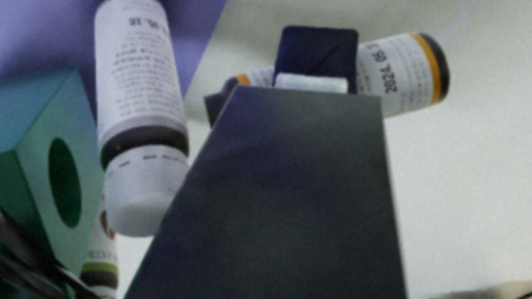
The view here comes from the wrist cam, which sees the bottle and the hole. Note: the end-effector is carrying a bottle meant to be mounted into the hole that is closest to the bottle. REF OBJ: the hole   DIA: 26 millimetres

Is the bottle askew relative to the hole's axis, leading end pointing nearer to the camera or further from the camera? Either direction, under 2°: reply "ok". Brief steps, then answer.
If it were straight, the bottle would be seen about 90° from end-on
It's seen about 90° from end-on
Its tail end leans 90 - 90 = 0°
So: ok

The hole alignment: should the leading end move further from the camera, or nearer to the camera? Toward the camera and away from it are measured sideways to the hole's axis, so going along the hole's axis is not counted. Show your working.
Leading end at (209, 122), hole at (66, 182)
Gap along the axis ≈ 43.0 mm
Pushed straight in, it lands at (59, 160)
Its miss has a component of 2.1 px nearer to the camera
Scale that way ≈ 1.14 px/mm
Offset = 2.1 / 1.14 = 1.8 mm
So: Further
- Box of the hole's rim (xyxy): [48, 137, 81, 228]
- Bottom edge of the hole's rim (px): (75, 228)
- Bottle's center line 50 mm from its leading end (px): (370, 82)
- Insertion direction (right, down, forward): [-0.97, 0.23, -0.11]
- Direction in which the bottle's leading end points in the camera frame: [-0.97, 0.23, -0.12]
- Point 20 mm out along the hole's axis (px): (136, 164)
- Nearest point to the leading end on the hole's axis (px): (214, 144)
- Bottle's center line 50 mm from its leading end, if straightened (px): (371, 82)
